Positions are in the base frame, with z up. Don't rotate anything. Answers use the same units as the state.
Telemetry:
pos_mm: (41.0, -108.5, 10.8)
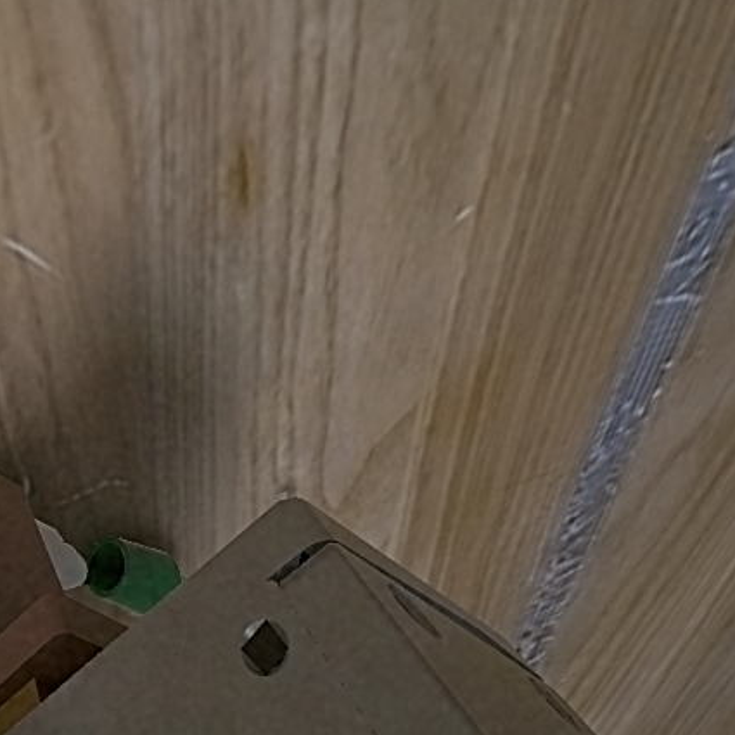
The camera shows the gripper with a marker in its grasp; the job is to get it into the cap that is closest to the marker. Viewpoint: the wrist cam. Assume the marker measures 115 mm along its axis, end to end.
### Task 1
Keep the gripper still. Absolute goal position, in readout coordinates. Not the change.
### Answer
(41.0, -108.5, 10.8)
